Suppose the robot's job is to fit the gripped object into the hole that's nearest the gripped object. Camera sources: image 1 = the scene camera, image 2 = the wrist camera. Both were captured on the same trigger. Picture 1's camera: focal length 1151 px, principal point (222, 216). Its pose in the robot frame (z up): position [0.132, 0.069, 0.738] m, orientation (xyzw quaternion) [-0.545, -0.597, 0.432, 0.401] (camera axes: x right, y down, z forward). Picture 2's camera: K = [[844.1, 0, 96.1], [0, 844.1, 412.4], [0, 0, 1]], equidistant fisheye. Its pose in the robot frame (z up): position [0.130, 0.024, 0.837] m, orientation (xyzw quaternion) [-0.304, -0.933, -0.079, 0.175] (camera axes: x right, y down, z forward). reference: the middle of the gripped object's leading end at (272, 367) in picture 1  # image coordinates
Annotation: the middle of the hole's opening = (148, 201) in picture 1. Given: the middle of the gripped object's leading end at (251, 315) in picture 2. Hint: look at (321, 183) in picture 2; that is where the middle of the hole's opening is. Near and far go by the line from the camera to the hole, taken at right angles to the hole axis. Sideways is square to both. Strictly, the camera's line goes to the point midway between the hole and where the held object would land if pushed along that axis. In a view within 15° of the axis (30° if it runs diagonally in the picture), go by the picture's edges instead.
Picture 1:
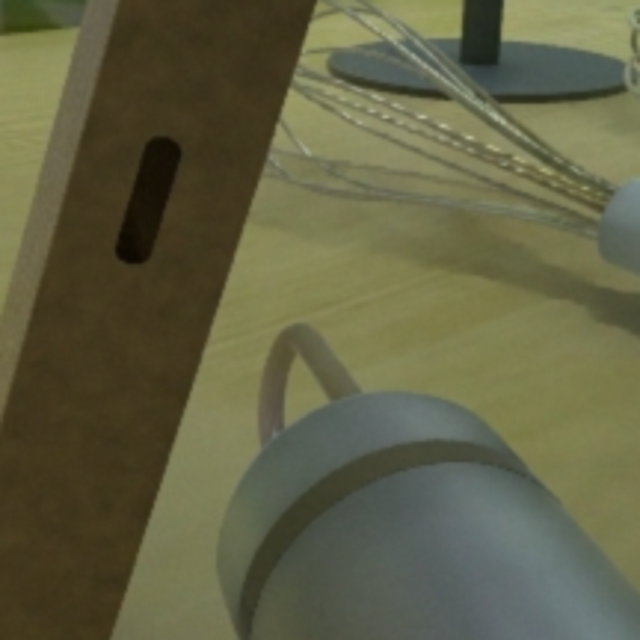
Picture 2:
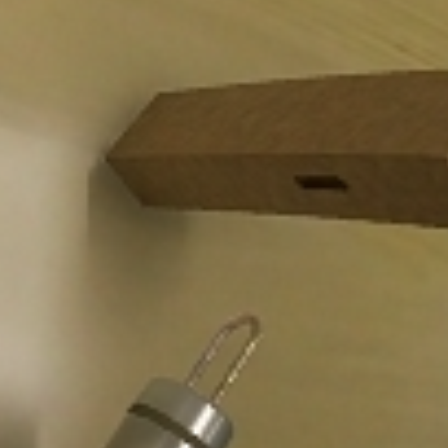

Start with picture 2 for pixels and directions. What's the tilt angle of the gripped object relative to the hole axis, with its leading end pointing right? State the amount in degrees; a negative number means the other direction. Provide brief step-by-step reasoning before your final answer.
Leading end at (251, 315)
20 mm back along its center line: (196, 399)
If it were straight, that would be at (195, 397)
The difference has a component of 2.7 px right
At about 5.37 px/mm, that's 2.7 / 5.37 = 0.5 mm
Its back end leans asin(0.5 / 20) = 1° that way, so its leading end points left
Answer: -1
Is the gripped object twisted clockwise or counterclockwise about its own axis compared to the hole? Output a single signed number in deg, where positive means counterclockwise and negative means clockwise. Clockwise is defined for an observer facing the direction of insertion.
6
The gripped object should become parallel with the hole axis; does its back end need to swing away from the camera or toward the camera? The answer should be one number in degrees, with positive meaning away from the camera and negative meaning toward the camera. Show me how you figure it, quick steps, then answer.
If it were straight, the gripped object would be seen about 67° from end-on
It's seen about 70° from end-on
Its back end leans 70 - 67 = 3° away from the camera, so its leading end points toward the camera
Answer: -3
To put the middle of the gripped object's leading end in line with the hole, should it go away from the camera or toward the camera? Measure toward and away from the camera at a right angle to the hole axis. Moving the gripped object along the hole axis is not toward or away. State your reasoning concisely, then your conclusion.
Picture 2: leading end at (251, 315), hole at (321, 183)
Picture 1: leading end at (272, 367), hole at (148, 201)
Let g be the gap along the axis, d the offset away from picture 2's camera, and s the offset to the right in picture 2
s ≈ 3.4 mm
In picture 2 it looks 28.4 mm out along the axis: 0.84 g + 0.55 d - 0.01 s = 28.4
In picture 1 it looks 15.5 mm out along the axis: 0.32 g + 0.95 d - 0.02 s = 15.5
Solving: g = 29.7 mm, d = 6.4 mm
Answer: Toward
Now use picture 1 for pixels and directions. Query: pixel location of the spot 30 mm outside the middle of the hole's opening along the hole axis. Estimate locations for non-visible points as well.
(200, 318)
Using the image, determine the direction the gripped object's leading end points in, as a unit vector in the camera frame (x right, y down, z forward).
[-0.23, -0.33, 0.92]
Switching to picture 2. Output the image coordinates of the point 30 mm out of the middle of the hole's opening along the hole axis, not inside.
(244, 294)
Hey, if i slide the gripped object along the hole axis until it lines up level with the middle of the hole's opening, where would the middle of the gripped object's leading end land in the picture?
(325, 206)
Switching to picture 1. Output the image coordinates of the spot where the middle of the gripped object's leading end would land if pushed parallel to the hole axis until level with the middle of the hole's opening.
(204, 242)
